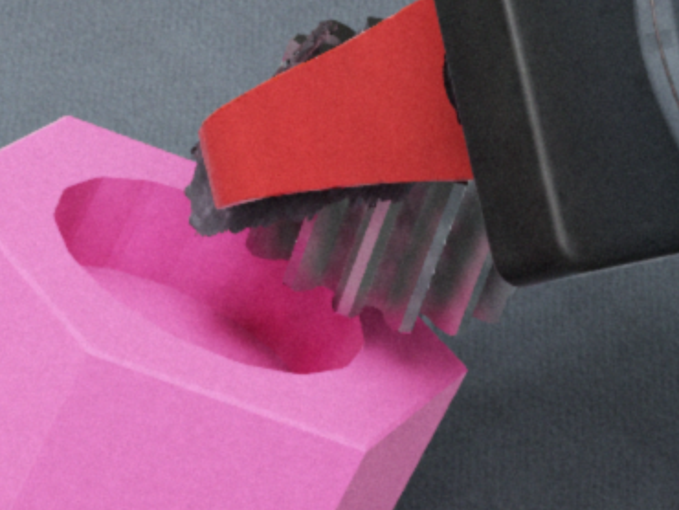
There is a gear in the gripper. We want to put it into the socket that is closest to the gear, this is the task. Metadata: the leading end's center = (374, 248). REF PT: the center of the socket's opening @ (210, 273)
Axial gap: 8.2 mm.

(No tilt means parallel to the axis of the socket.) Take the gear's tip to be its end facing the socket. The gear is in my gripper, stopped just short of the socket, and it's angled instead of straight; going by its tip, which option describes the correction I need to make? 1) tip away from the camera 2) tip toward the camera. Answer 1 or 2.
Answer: 2

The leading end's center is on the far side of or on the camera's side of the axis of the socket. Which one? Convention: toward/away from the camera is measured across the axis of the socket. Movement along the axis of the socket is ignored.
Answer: far side

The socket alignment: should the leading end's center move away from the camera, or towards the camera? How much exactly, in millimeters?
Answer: towards, 14.9 mm

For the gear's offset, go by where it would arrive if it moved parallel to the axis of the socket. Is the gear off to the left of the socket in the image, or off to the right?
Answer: It's off to the right.

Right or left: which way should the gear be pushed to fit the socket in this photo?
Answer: It should be pushed to the left.

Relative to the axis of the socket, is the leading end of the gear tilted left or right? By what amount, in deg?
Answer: right, 6°

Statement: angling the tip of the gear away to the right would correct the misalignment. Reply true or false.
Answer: false
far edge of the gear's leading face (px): (404, 183)
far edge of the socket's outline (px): (243, 214)
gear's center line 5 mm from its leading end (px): (385, 219)
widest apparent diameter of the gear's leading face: 300 px
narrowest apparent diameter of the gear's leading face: 147 px
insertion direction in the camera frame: [-0.40, 0.83, 0.38]
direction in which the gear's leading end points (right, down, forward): [-0.28, 0.83, 0.48]
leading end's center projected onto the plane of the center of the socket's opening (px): (350, 296)
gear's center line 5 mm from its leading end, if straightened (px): (390, 219)
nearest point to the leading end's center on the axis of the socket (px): (234, 224)
